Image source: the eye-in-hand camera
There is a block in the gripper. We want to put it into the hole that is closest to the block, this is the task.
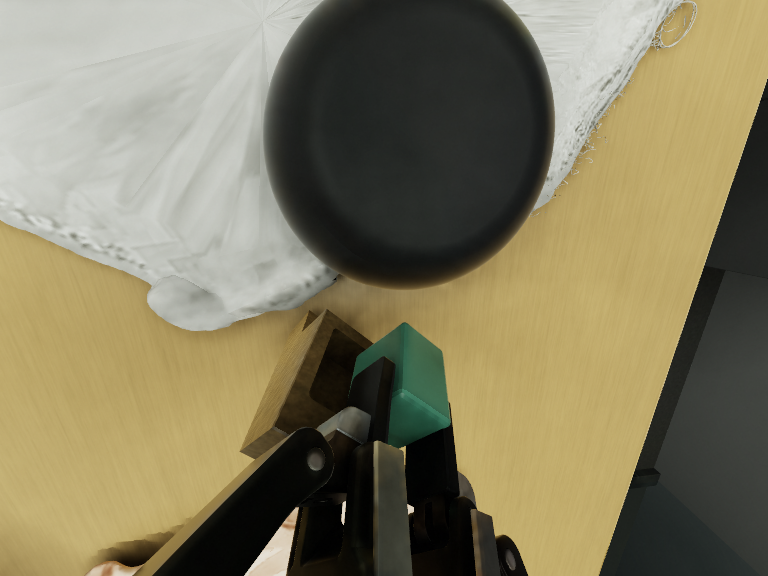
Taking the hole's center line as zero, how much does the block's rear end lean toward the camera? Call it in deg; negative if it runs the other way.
0

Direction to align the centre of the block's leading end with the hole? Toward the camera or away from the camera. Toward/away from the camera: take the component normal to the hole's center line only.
Toward

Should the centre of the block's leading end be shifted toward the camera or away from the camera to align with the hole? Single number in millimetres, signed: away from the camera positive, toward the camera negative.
-1.8

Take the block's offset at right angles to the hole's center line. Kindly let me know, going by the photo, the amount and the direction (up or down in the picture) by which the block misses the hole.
Down, 16.9 mm

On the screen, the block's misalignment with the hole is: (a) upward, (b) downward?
(b) downward

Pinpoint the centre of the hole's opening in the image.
(348, 374)

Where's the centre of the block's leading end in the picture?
(370, 401)

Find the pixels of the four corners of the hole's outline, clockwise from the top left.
(334, 326), (378, 358), (366, 432), (307, 396)

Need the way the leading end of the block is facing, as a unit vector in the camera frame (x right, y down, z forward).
[-0.68, 0.57, 0.46]

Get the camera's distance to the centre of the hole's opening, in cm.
15.5 cm

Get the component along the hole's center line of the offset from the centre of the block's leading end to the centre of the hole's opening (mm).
1.7

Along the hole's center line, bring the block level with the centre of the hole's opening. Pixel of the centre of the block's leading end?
(368, 402)

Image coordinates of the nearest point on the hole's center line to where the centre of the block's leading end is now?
(350, 373)

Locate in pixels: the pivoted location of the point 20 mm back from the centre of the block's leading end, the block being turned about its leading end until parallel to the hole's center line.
(398, 384)

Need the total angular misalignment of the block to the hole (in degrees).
1
